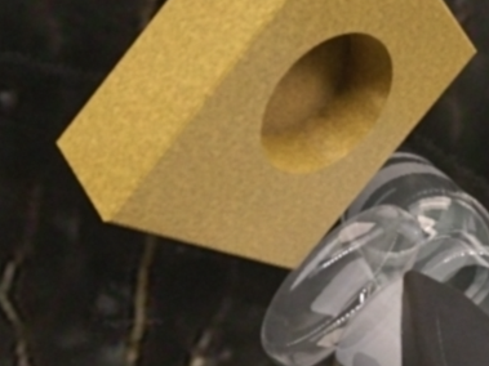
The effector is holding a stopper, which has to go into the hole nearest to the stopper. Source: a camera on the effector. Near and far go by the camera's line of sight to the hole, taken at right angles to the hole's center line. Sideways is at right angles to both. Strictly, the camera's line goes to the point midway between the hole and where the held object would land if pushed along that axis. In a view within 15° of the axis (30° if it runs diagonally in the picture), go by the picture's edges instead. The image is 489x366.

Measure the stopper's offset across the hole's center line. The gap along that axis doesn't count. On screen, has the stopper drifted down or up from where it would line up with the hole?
Down

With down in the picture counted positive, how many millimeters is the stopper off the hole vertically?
26 mm

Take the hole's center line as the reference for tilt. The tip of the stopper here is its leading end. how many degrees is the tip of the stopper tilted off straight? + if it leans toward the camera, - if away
+6°

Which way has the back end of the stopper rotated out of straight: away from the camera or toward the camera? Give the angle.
Away from the camera, 6°

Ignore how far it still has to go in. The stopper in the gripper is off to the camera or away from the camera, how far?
To the camera, 7 mm.

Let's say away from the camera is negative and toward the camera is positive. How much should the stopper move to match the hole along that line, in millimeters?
-7 mm
